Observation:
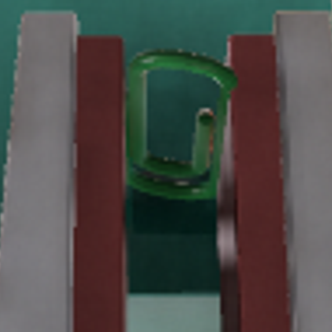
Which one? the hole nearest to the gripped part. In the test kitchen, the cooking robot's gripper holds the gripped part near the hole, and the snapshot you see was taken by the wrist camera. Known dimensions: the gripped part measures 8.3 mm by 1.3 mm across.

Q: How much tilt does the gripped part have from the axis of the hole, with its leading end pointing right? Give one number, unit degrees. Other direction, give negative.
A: -1

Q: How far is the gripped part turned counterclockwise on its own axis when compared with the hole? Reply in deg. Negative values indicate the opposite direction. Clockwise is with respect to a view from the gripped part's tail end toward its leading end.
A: -10

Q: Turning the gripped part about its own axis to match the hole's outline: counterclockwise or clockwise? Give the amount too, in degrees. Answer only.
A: 10° counterclockwise

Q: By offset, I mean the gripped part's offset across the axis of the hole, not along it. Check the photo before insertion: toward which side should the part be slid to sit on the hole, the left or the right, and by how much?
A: The right, 2.1 mm

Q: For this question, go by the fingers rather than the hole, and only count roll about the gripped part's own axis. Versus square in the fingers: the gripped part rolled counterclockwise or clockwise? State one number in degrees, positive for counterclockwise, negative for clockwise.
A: -10

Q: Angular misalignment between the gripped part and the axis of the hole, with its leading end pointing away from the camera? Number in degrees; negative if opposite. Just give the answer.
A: 2

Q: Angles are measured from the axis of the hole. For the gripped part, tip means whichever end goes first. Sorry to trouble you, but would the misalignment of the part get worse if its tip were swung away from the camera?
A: Yes

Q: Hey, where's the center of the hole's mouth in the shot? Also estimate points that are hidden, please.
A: (196, 201)

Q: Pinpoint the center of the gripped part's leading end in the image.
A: (169, 192)

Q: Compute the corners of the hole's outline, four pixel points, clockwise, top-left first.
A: (119, 171), (273, 170), (276, 232), (119, 233)

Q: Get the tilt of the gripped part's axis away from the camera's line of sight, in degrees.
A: 16

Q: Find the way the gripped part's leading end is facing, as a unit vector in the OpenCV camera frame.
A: [0.03, 0.41, 0.91]

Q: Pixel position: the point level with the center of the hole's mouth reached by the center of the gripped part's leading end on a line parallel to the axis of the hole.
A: (169, 202)
